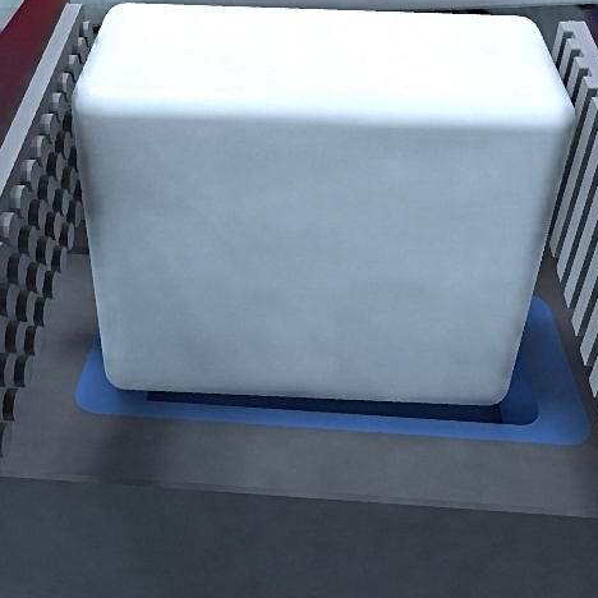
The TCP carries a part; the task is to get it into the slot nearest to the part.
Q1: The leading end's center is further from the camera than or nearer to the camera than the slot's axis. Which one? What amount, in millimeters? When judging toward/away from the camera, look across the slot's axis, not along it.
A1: nearer, 2.4 mm
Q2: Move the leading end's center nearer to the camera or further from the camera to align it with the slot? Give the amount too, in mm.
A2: further, 2.4 mm
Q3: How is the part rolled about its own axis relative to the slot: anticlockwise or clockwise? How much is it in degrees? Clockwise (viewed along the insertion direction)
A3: anticlockwise, 1.2°
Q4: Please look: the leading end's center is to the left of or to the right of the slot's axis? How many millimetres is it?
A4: left, 3.9 mm
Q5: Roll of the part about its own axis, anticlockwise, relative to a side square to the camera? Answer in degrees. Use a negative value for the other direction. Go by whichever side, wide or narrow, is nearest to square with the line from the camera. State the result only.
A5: 1.9
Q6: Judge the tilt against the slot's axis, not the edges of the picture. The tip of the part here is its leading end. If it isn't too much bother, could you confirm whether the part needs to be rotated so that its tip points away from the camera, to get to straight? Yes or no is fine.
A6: No
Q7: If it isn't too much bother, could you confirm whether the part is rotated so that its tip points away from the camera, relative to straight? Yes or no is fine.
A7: Yes
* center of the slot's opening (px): (329, 346)
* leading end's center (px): (305, 340)
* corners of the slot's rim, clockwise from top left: (153, 281), (508, 302), (543, 426), (119, 398)
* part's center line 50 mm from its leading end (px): (321, 50)
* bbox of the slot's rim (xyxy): [119, 281, 543, 426]
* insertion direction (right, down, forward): [-0.03, 0.87, 0.49]
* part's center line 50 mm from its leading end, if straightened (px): (325, 32)
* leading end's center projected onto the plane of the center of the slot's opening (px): (304, 354)
